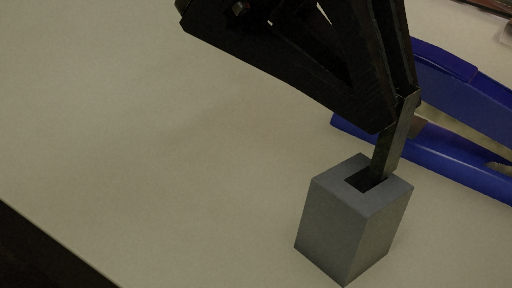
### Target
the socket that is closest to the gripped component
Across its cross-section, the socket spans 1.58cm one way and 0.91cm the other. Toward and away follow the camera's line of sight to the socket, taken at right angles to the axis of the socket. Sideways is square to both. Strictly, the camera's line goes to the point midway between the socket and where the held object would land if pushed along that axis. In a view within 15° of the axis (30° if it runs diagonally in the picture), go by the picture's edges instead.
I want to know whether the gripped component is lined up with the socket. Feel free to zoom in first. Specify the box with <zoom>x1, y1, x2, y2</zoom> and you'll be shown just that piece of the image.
<zoom>300, 70, 470, 240</zoom>
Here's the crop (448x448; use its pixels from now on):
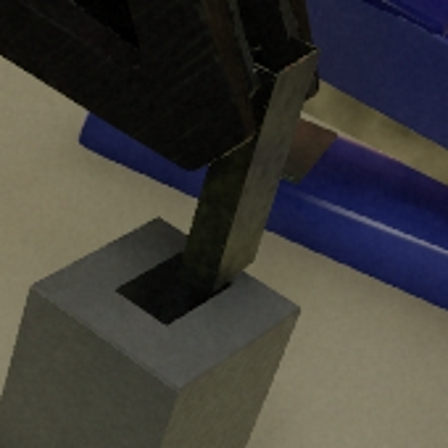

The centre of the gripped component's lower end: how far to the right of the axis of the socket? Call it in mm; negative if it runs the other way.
+4.5

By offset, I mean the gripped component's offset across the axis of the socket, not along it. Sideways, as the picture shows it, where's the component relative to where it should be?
Too far right

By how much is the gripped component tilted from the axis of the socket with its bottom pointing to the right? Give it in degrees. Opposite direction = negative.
+2.2

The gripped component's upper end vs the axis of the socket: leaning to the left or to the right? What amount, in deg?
left, 2.2 degrees

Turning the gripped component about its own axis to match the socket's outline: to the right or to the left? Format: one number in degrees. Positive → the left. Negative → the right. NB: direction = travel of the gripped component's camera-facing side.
+4.3

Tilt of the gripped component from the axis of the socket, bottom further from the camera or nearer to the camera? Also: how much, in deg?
nearer, 1.3 degrees

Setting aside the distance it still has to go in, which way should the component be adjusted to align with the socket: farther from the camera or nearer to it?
Nearer

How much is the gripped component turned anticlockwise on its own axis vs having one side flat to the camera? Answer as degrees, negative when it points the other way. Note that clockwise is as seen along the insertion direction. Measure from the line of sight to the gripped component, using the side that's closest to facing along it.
-21.3

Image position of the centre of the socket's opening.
(174, 287)

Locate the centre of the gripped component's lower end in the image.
(216, 269)

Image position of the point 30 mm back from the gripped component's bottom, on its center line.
(272, 81)

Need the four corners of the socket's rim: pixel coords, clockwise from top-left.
(113, 290), (181, 251), (233, 284), (166, 326)

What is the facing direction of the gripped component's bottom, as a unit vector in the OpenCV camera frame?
[-0.12, 0.84, 0.54]

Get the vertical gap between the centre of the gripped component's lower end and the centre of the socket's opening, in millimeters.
1.2 mm

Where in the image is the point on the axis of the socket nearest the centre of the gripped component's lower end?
(176, 280)

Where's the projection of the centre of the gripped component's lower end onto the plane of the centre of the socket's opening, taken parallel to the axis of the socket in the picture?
(213, 275)

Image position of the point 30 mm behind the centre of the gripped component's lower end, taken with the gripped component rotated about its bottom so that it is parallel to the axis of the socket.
(280, 85)
